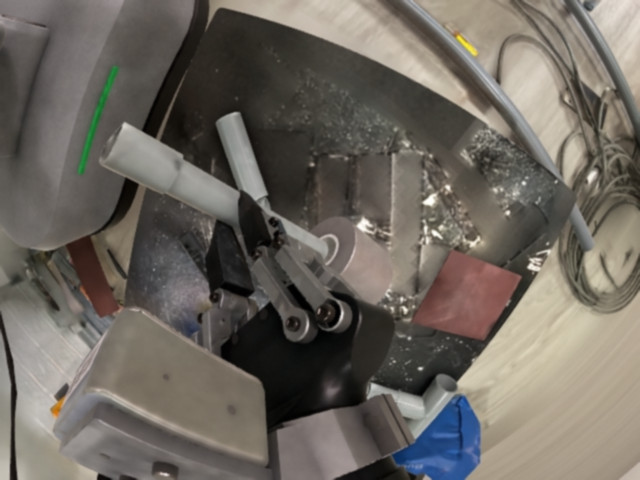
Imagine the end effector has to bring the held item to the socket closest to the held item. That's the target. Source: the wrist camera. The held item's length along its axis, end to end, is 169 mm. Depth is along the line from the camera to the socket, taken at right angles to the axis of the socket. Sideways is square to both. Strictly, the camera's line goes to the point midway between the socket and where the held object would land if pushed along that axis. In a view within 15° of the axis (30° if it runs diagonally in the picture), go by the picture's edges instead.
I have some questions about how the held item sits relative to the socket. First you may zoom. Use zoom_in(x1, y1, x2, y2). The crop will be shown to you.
zoom_in(270, 210, 370, 310)
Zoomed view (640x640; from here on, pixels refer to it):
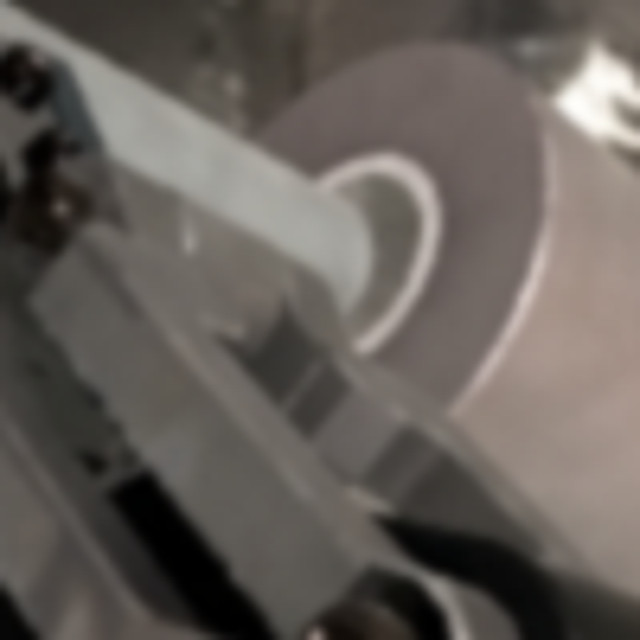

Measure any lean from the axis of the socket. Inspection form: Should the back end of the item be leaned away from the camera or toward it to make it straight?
The back end should be leaned 9° away from the camera.

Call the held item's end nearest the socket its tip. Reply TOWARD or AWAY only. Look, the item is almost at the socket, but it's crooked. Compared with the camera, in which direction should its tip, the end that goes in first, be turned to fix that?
TOWARD
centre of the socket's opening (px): (336, 267)
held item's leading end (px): (302, 273)
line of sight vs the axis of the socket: 52 degrees
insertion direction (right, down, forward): [0.66, 0.46, 0.59]
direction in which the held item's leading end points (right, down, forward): [0.61, 0.35, 0.72]
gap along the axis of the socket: 3.9 mm
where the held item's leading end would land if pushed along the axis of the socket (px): (323, 287)
